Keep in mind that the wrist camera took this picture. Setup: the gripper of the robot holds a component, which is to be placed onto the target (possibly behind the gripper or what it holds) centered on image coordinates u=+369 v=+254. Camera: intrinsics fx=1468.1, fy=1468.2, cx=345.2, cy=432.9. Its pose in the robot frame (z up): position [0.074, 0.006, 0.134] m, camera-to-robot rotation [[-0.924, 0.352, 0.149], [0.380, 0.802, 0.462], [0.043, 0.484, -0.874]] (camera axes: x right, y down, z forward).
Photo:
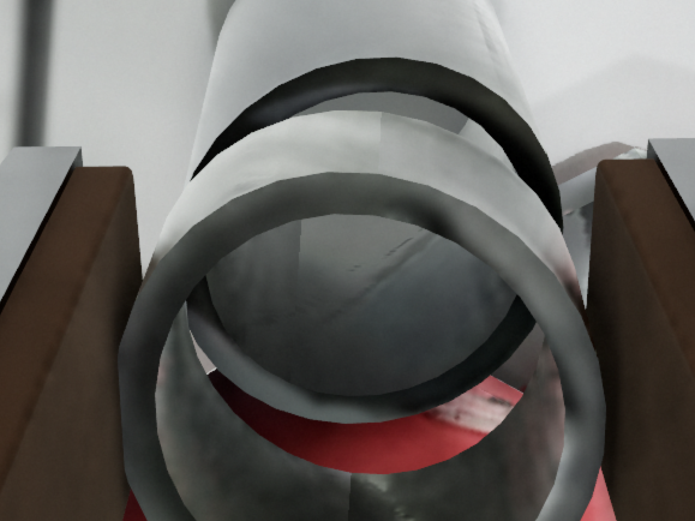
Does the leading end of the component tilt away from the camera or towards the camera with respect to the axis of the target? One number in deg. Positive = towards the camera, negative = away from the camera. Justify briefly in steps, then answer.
Leading end at (364, 311)
10 mm back along its center line: (364, 363)
If it were straight, that would be at (374, 384)
The difference has a component of 22.2 px towards the camera
At about 15.94 px/mm, that's 22.2 / 15.94 = 1.4 mm
Its tail end leans asin(1.4 / 10) = 8° that way, so its leading end points away from the camera
=> -8
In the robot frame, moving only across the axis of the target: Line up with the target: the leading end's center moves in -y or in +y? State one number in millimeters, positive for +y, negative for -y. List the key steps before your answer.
Move right ≈ 0.8 mm, along [-0.97, 0.25, 0.00]
Move away from the camera ≈ -1.8 mm, along [0.25, 0.97, 0.00]
y: 0.8 × 0.25 + -1.8 × 0.97 = -1.5 mm
=> -1.5
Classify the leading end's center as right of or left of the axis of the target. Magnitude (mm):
Left, 0.8 mm
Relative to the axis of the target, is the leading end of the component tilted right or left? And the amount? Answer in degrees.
Right, 2°
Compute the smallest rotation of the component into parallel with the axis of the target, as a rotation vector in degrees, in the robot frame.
[-8, 0, 0]
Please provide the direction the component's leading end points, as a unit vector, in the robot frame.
[0.00, 0.15, -0.99]
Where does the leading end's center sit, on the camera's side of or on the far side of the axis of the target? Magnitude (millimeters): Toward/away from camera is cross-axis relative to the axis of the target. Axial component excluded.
Far side, 1.8 mm
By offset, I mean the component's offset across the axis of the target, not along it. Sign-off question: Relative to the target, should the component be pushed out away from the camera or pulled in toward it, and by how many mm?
In toward the camera, 1.8 mm
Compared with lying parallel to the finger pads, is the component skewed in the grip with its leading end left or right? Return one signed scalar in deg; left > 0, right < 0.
-1
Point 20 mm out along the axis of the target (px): (390, 398)
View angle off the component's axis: 17°
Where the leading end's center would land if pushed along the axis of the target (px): (360, 282)
